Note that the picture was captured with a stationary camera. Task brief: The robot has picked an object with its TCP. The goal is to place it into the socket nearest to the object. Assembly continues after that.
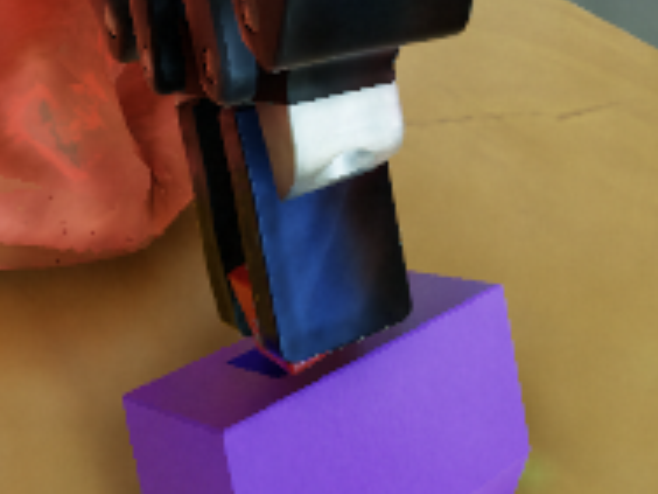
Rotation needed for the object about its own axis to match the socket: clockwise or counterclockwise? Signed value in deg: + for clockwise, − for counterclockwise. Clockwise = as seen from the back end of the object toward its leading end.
-13
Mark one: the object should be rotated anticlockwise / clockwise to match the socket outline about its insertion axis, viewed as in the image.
anticlockwise
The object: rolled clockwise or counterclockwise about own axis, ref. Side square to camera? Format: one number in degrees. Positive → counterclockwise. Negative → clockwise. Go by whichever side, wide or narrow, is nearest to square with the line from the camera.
15
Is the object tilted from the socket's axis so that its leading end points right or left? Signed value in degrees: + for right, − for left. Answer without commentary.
11
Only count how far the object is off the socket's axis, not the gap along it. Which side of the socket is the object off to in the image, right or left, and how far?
Right, 4.1 mm
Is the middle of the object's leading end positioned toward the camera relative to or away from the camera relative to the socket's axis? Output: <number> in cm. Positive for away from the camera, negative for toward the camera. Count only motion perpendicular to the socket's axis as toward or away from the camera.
-0.80
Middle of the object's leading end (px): [317, 337]
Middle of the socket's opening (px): [292, 350]
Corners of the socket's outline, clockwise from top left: [223, 362], [303, 324], [360, 337], [278, 379]
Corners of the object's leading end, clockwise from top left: [257, 352], [338, 302], [378, 322], [293, 377]
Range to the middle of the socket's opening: 17.8 cm
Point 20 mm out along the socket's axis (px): [269, 231]
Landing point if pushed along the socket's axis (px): [322, 360]
